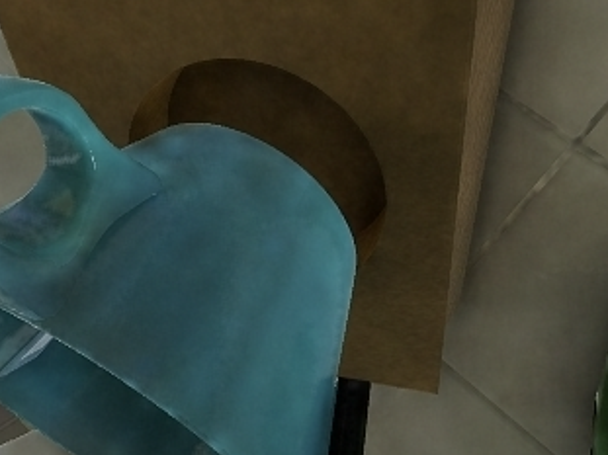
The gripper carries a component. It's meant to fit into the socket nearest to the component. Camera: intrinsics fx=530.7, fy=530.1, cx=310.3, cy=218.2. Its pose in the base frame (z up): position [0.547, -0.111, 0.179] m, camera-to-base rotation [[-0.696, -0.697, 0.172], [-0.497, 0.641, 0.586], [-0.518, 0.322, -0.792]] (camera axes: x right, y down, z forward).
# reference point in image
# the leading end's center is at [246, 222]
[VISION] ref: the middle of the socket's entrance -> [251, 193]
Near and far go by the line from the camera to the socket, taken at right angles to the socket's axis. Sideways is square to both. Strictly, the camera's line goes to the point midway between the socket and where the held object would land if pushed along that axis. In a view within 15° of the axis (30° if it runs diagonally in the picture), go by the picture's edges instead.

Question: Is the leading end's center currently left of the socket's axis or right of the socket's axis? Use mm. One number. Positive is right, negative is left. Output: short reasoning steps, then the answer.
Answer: Leading end at [246, 222], socket at [251, 193]
Gap along the axis ≈ 12.2 mm
Pushed straight in, it lands at [261, 199]
Its miss has a component of 11.3 px right
Scale that way ≈ 3.38 px/mm
Offset = 11.3 / 3.38 = 3.3 mm
=> 3.3
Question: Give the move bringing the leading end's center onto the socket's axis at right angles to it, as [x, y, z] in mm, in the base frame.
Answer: [3.1, 0.2, 1.2]
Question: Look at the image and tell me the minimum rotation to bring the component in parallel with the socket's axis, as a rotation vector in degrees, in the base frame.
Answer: [13, -4, 5]
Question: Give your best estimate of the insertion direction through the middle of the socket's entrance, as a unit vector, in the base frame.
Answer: [0.35, -0.03, -0.94]
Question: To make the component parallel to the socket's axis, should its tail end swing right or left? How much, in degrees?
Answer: Right, 4 deg
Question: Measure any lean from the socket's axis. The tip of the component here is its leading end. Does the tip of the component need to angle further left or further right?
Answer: Further left
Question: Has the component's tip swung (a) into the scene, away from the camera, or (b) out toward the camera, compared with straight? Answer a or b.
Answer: b
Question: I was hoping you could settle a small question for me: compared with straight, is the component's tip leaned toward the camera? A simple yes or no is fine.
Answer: Yes
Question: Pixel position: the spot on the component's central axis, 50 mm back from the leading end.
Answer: [134, 372]
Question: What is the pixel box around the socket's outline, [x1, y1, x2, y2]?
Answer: [127, 58, 386, 294]
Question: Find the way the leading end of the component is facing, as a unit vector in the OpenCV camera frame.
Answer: [0.42, -0.66, 0.62]
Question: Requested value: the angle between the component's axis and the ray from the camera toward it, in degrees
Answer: 56 deg
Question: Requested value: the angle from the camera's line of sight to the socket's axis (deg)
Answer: 39 deg
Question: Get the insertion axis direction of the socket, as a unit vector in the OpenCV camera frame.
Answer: [0.26, -0.56, 0.78]
